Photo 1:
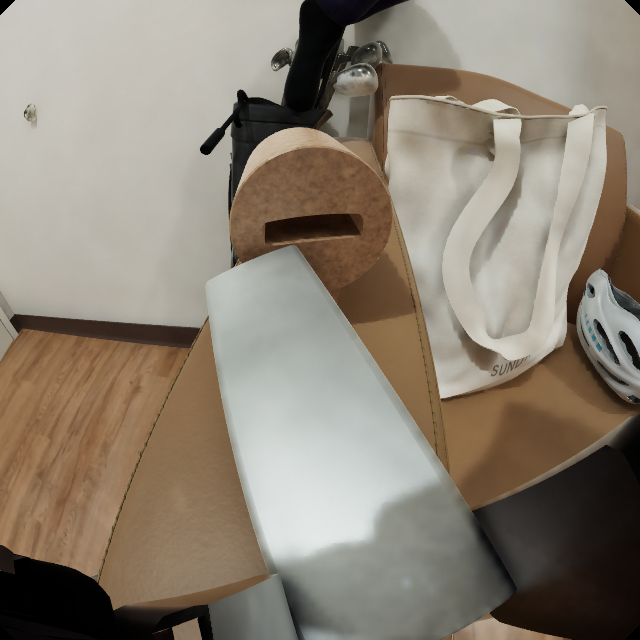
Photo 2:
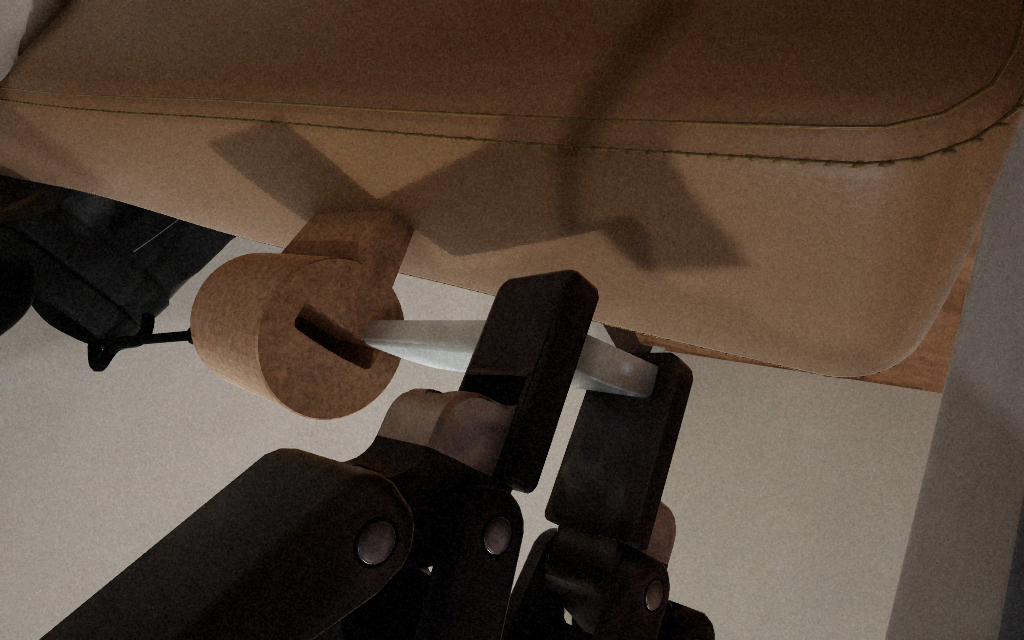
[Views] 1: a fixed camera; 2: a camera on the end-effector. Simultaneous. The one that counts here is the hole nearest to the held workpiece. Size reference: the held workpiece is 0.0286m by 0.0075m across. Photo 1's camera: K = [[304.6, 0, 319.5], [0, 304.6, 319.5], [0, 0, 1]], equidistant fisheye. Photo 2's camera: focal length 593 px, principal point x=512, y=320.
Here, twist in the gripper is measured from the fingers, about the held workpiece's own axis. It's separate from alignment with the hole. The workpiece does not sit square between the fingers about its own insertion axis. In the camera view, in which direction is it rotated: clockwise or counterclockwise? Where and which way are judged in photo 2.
Counterclockwise

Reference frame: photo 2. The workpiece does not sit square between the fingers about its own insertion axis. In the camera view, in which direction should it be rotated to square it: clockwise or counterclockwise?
Clockwise

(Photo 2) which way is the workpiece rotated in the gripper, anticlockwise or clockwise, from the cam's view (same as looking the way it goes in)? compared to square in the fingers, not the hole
anticlockwise

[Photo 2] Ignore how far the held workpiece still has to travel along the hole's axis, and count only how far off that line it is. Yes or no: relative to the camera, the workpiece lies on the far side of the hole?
Yes

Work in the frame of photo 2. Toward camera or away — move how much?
20.1 mm toward the camera.

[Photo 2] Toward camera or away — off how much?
20.1 mm away from the camera.

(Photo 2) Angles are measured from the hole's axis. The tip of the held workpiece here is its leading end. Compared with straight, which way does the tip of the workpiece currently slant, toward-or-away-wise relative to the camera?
Away from the camera

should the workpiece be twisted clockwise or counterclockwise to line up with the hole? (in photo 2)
clockwise

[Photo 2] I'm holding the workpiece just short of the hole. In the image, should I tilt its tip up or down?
Up
